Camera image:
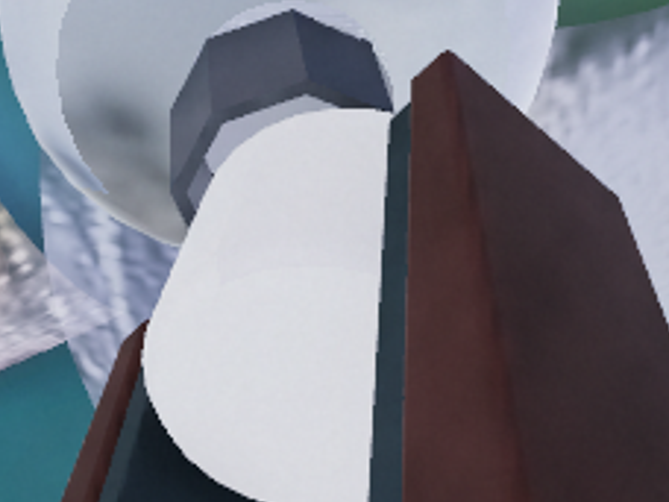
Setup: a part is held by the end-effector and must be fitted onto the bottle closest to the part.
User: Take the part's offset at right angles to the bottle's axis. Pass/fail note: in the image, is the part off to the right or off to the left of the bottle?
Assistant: Off to the right

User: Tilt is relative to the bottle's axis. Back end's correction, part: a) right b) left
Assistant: a

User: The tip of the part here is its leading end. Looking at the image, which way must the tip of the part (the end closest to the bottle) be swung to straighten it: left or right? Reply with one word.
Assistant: left

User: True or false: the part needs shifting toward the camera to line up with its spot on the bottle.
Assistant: True
